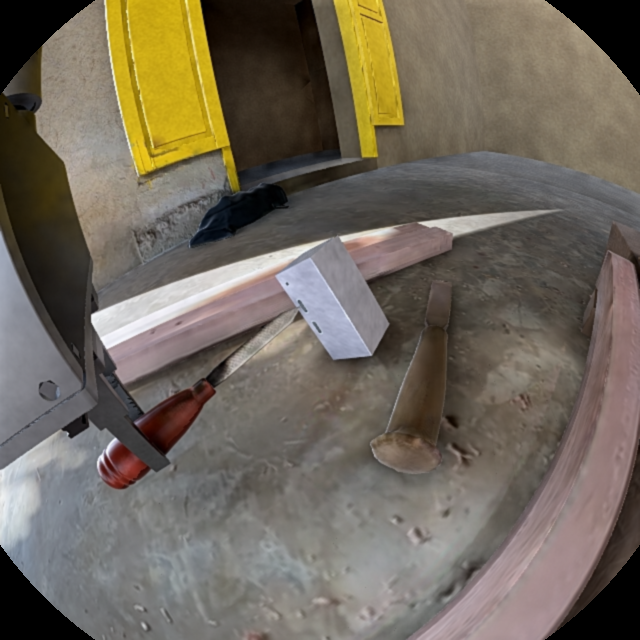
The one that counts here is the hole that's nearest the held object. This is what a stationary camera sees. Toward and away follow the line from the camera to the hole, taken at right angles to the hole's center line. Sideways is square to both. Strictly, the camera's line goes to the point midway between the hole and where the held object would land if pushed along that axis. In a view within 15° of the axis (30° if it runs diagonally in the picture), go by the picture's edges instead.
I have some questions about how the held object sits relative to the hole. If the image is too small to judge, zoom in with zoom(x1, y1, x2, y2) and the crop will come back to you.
zoom(240, 260, 340, 360)
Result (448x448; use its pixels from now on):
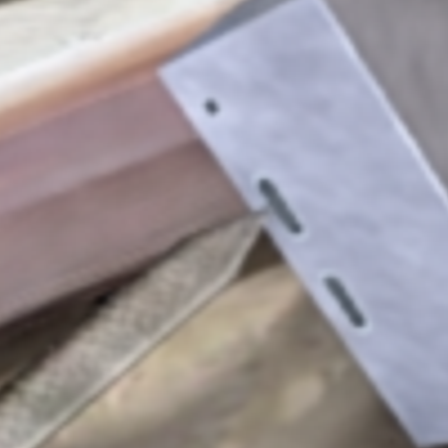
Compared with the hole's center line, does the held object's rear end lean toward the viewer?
No
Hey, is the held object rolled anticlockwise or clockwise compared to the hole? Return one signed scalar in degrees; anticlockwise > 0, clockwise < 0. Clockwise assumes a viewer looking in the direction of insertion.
+12
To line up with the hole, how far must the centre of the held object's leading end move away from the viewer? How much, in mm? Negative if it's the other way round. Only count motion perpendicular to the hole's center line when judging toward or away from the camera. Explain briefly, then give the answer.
Leading end at (267, 211), hole at (280, 207)
Gap along the axis ≈ 1.7 mm
Pushed straight in, it lands at (272, 205)
Its miss has a component of 4.0 px away from the viewer
Scale that way ≈ 3.6 px/mm
Offset = 4.0 / 3.6 = 1.1 mm
=> -1.1
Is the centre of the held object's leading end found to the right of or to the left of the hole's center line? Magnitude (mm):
1.1 mm left
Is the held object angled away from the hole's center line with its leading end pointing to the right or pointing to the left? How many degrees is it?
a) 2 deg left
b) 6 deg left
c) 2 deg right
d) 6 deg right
d
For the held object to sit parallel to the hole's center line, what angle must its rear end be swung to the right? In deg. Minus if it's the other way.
+6
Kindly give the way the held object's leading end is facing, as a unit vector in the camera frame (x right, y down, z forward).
[0.68, -0.61, 0.42]
